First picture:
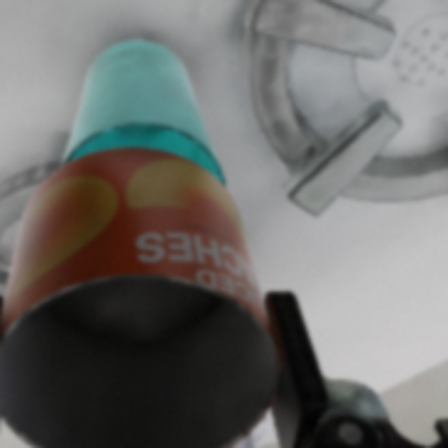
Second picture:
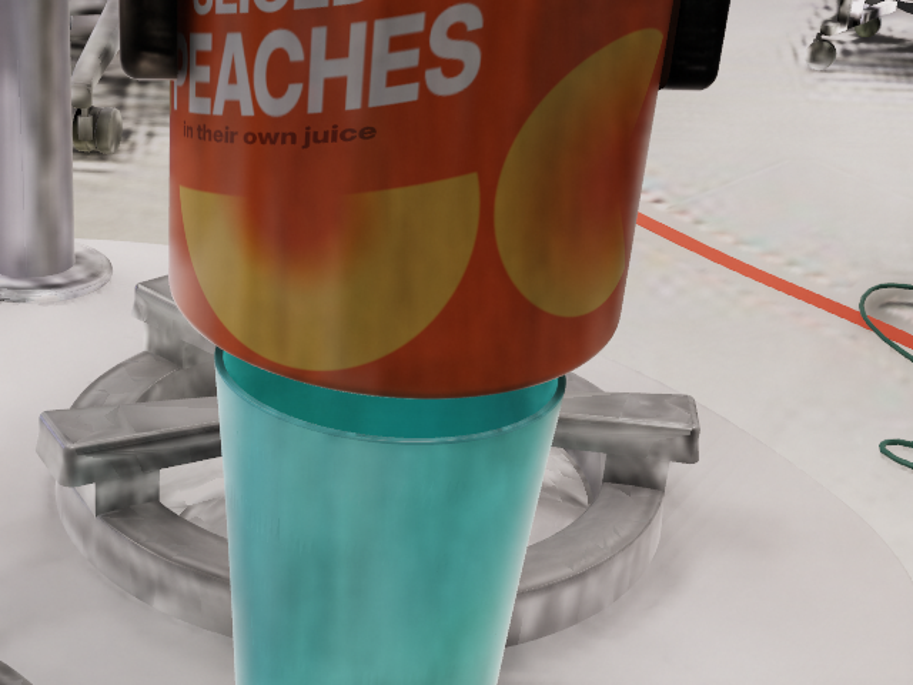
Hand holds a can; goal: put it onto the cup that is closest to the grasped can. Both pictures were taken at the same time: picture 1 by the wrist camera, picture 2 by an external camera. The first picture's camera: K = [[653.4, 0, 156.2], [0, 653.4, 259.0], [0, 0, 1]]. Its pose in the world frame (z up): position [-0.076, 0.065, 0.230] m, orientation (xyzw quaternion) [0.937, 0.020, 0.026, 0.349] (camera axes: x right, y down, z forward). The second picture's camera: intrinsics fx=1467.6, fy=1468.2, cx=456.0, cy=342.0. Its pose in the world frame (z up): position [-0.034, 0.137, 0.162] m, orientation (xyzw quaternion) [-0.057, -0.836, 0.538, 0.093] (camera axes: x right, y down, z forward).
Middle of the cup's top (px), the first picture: (141, 199)
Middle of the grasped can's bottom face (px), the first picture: (131, 244)
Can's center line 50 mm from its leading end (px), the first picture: (135, 371)
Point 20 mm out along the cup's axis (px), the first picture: (142, 243)
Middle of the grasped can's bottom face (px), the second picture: (396, 289)
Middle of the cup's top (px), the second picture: (391, 358)
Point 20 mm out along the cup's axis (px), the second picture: (403, 221)
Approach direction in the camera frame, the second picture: [-0.09, 0.91, 0.40]
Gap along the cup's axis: 5 mm
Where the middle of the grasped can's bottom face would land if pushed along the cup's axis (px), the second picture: (394, 320)
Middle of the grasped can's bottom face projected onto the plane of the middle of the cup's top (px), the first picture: (131, 234)
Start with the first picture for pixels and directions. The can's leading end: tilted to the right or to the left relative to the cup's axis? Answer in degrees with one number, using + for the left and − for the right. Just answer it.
+1
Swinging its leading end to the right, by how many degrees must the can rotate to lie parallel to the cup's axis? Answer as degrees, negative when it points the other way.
+1
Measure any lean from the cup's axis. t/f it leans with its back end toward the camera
true
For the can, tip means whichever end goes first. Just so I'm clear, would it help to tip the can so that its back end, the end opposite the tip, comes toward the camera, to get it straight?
No
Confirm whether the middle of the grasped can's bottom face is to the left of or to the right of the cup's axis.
Left
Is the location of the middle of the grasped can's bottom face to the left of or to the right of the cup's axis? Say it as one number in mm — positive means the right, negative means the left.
-3
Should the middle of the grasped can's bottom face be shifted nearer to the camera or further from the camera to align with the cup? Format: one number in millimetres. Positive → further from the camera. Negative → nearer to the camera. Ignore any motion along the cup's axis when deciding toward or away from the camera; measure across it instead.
-13
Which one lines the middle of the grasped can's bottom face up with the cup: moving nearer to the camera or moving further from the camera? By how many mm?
Nearer, 13 mm
